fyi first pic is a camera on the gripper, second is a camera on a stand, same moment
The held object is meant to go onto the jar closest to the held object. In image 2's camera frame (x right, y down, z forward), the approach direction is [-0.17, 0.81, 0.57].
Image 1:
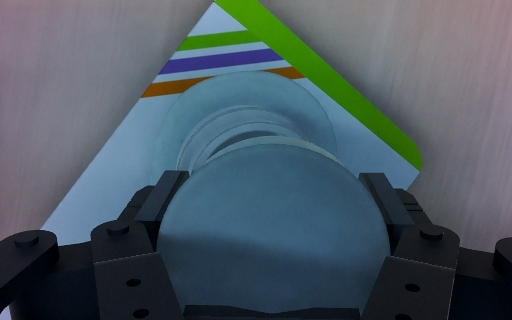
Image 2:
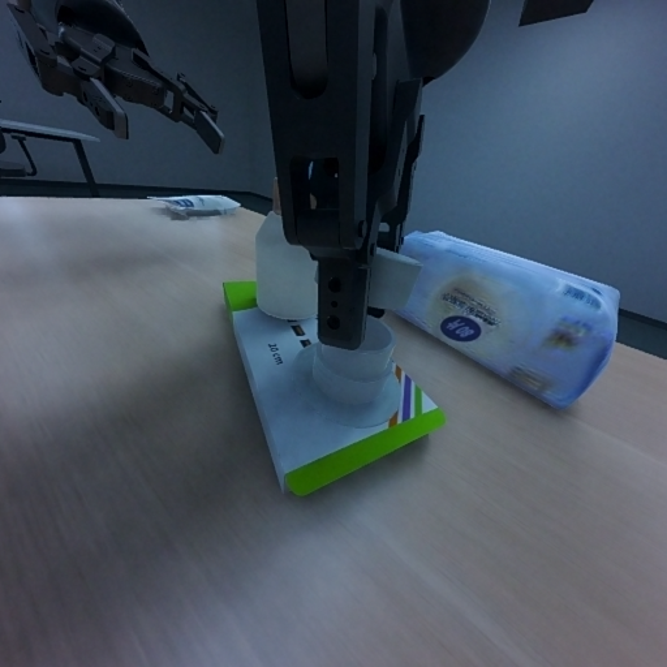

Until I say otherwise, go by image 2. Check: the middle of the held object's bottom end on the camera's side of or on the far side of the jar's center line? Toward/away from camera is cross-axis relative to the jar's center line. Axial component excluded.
far side

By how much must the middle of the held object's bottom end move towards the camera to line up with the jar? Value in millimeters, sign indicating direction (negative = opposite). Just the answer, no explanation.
+1.4

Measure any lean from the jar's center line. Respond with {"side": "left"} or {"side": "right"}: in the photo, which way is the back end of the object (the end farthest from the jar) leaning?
{"side": "right"}

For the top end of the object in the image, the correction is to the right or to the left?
left

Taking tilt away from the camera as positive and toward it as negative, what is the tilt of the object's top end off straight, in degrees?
+10°

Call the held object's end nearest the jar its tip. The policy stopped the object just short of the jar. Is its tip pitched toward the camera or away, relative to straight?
Its tip is pitched toward the camera.
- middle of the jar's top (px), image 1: (258, 191)
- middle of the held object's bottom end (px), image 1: (272, 234)
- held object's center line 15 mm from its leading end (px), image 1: (272, 250)
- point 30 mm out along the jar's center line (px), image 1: (276, 214)
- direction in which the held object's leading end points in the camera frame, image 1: [0.04, -0.12, 0.99]
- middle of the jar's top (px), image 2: (361, 330)
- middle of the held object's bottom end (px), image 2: (360, 290)
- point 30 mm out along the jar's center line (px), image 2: (374, 285)
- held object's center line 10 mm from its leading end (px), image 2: (365, 273)
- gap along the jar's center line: 24.7 mm
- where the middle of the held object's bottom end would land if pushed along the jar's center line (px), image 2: (351, 326)
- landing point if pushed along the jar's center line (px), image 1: (258, 212)
